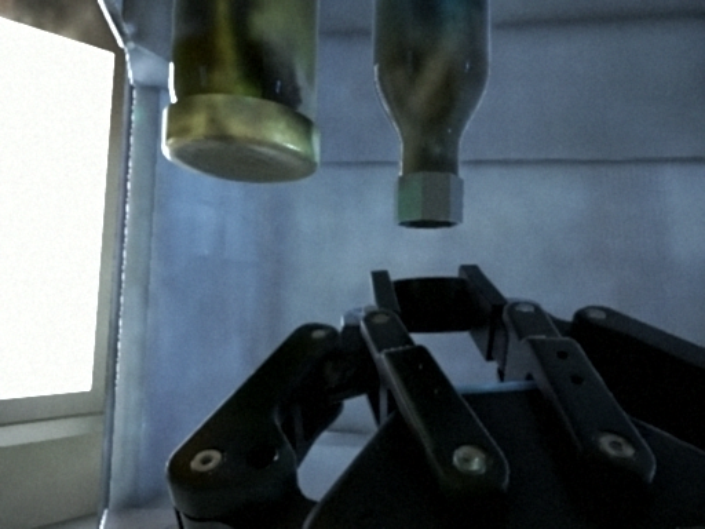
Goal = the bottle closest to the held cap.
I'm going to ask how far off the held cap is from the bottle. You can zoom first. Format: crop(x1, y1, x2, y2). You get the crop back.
crop(360, 160, 530, 330)
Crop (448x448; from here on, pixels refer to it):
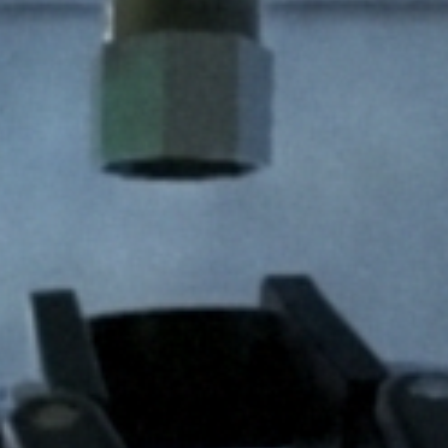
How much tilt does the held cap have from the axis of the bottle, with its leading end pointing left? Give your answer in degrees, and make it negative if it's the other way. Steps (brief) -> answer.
Leading end at (178, 316)
10 mm back along its center line: (182, 384)
If it were straight, that would be at (177, 384)
The difference has a component of 4.5 px right
At about 6.92 px/mm, that's 4.5 / 6.92 = 0.7 mm
Its rear end leans asin(0.7 / 10) = 4° that way, so its leading end points left
=> 4
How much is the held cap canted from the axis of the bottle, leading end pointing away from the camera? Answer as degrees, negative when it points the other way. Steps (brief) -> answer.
If it were straight, the held cap would be seen about 89° from end-on
It's seen about 85° from end-on
Its rear end leans 89 - 85 = 4° closer to the camera, so its leading end points farther from the camera
=> 4
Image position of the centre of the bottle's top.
(177, 169)
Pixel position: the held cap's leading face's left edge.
(73, 321)
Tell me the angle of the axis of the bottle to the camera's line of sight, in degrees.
82°
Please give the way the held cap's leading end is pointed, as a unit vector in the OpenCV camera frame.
[-0.03, -0.99, 0.13]
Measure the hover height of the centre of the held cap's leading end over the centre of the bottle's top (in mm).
20.6 mm
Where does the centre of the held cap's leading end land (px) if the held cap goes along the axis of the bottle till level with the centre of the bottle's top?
(179, 177)
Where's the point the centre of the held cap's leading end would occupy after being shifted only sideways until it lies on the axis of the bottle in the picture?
(176, 315)
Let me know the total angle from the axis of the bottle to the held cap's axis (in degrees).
5°
